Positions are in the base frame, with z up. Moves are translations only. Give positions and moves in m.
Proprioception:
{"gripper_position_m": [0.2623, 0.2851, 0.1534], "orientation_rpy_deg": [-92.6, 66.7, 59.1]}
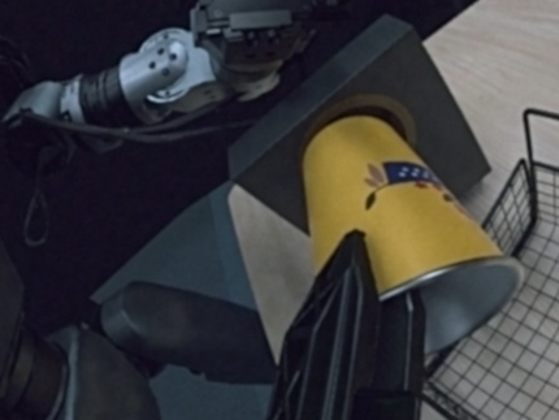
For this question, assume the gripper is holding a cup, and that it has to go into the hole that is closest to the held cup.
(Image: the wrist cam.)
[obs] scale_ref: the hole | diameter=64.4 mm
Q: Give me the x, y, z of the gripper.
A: [0.2623, 0.2851, 0.1534]
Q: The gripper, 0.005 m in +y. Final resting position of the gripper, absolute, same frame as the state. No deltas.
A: [0.2623, 0.2901, 0.1534]
